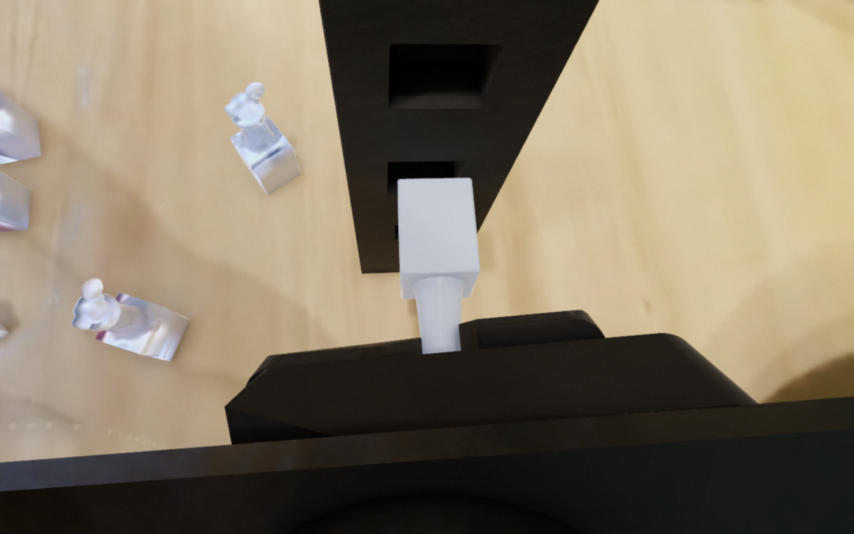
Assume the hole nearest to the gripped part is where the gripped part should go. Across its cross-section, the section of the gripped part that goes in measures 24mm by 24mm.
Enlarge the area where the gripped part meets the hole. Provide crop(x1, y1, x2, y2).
crop(300, 70, 620, 390)
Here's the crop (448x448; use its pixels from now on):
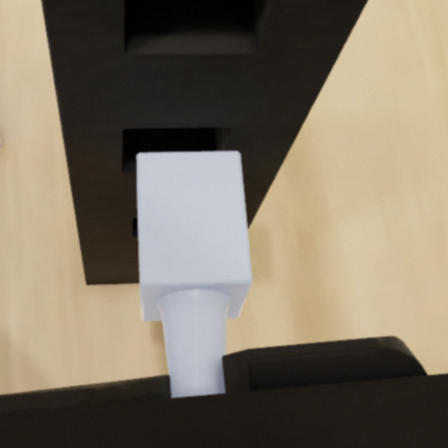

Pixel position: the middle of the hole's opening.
[173, 151]

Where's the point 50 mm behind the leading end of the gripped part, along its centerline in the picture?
[197, 376]

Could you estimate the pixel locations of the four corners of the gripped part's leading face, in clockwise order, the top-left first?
[136, 150], [240, 149], [229, 199], [137, 201]

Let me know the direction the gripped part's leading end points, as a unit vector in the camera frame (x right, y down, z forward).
[-0.05, -0.92, 0.39]

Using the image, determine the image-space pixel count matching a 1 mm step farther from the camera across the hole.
1.8

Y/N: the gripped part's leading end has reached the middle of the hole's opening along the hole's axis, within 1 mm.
No

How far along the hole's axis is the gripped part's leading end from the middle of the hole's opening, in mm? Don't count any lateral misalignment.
6.1 mm

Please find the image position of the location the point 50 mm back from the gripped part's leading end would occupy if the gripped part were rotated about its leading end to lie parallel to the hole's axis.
[198, 381]

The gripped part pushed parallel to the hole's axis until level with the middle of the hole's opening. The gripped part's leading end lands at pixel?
[184, 154]

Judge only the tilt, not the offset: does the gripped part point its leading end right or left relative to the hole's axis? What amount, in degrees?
0°

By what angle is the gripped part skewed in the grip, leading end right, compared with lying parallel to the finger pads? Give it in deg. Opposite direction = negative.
1

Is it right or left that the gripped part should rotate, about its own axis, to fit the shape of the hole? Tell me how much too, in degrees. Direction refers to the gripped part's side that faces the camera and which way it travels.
Right, 2°

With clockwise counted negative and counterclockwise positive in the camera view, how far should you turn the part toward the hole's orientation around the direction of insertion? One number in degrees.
-2°

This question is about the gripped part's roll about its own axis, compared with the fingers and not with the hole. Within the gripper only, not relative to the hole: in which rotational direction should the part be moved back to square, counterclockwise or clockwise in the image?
Counterclockwise

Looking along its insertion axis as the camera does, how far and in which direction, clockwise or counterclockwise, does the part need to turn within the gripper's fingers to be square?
It needs to turn 8° counterclockwise in the fingers.

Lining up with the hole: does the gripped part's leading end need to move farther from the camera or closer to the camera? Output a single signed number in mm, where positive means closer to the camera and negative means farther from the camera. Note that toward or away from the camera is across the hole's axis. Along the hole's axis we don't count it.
1.7

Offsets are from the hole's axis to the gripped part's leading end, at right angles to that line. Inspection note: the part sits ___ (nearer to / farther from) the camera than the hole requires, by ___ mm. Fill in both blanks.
Farther from, 1.7 mm

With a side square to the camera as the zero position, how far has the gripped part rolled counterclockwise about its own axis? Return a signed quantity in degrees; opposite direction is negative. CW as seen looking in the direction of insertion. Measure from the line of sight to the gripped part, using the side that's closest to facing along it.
-5

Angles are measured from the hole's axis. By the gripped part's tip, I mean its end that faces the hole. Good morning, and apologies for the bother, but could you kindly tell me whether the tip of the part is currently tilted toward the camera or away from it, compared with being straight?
Away

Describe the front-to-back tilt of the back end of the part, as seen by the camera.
Leaning toward the camera
